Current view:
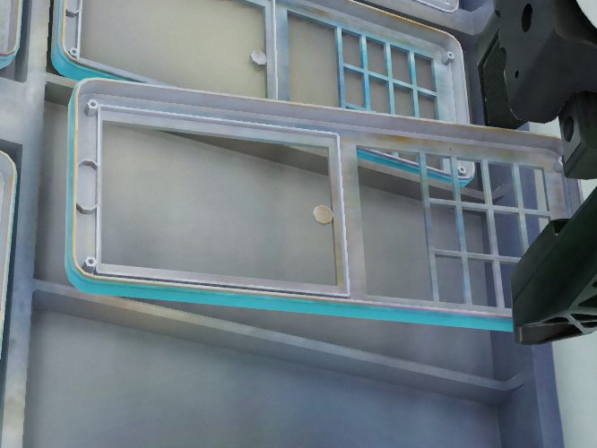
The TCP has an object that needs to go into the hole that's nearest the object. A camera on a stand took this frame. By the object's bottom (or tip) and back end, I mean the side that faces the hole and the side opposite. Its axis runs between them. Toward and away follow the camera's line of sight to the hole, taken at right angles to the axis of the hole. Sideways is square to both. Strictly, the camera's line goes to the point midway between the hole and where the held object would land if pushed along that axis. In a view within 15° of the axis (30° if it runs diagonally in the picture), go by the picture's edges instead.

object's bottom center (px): [331, 217]
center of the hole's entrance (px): [287, 235]
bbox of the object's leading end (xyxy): [63, 91, 589, 341]
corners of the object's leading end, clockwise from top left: [68, 91], [562, 152], [589, 341], [63, 293]
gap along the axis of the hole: 3.49 cm
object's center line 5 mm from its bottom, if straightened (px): [341, 207]
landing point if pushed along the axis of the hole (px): [263, 285]
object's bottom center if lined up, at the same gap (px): [354, 167]
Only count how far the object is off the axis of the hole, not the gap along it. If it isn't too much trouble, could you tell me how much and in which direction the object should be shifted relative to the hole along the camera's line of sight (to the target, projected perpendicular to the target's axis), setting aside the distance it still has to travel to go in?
18.1 mm away from the camera
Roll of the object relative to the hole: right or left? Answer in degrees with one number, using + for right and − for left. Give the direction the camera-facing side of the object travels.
1
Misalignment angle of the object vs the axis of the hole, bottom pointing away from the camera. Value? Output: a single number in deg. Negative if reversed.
10
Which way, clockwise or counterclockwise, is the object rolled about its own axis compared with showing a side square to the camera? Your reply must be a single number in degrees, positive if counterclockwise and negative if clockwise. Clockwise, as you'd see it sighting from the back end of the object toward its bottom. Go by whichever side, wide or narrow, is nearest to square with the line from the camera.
30
